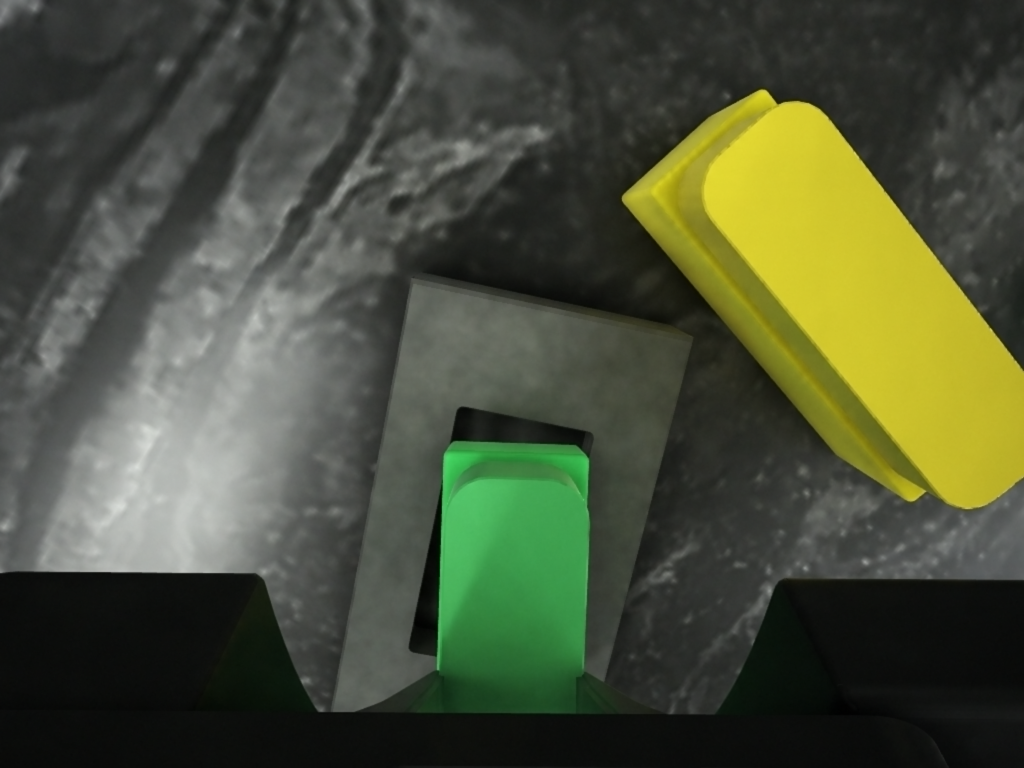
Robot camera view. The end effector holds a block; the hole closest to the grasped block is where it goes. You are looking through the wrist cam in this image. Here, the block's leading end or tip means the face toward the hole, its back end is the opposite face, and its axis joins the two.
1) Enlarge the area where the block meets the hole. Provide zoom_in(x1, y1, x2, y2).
zoom_in(270, 228, 810, 768)
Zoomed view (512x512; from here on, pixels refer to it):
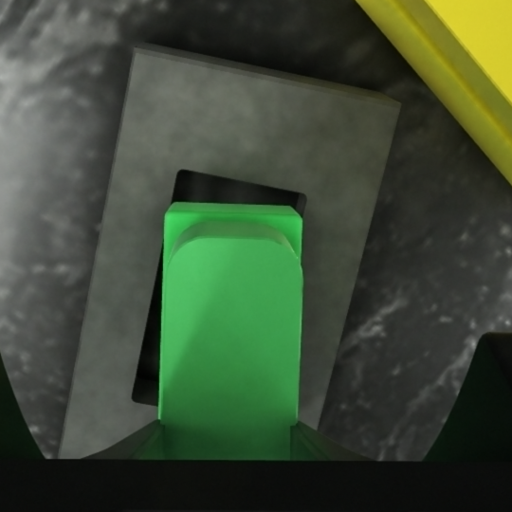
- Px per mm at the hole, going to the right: 3.8
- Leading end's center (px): (227, 326)

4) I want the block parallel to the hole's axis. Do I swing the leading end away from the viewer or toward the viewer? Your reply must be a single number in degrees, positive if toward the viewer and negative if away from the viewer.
9

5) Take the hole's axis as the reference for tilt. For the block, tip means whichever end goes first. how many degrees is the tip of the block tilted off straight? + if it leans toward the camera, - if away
-9°
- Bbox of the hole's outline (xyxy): [130, 168, 308, 423]
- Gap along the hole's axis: 6.1 mm
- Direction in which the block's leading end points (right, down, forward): [-0.02, -0.05, 1.00]

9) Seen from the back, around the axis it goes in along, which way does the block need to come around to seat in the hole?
Clockwise

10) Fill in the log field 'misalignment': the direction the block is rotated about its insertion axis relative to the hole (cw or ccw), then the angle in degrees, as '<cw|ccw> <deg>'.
ccw 10
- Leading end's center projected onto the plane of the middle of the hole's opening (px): (227, 316)

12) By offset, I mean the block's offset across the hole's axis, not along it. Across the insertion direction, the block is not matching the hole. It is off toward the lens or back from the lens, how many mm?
Back from the lens, 4.6 mm.
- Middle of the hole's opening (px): (217, 300)
